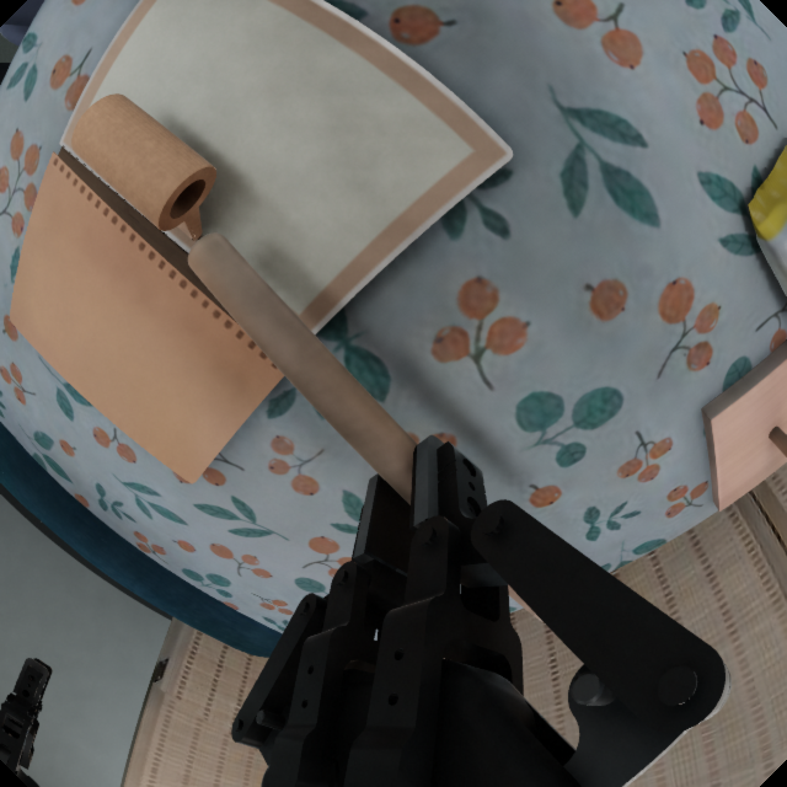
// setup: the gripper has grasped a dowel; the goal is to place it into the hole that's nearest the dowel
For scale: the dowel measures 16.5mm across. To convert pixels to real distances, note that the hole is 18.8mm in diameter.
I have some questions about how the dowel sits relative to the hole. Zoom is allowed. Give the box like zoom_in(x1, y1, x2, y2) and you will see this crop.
zoom_in(100, 100, 370, 370)
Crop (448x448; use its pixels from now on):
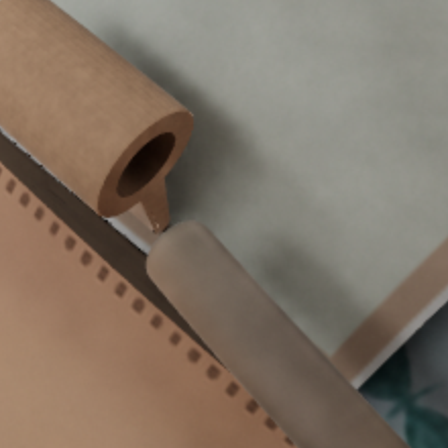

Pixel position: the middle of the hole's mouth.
(146, 165)

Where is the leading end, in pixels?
(168, 240)

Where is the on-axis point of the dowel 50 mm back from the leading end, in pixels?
(310, 400)

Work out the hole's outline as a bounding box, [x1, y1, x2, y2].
[116, 132, 175, 197]

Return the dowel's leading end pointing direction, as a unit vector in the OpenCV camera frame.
[-0.68, -0.73, -0.10]

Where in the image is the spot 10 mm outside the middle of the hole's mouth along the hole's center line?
(174, 189)

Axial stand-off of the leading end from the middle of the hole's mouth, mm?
18.6 mm

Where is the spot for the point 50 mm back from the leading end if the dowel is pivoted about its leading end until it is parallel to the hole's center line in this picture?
(333, 382)

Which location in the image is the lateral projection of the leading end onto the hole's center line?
(200, 211)

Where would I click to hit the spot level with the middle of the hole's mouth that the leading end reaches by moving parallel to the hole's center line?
(113, 192)

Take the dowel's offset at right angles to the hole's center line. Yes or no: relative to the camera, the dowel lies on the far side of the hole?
No

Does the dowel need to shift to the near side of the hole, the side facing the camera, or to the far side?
far

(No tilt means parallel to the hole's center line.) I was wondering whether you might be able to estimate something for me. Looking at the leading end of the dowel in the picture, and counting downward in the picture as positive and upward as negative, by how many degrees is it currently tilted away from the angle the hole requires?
-6°

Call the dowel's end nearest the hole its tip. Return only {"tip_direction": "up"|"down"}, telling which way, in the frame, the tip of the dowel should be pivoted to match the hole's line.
{"tip_direction": "down"}

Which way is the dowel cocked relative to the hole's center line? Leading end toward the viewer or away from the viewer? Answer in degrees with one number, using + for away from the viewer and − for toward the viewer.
15
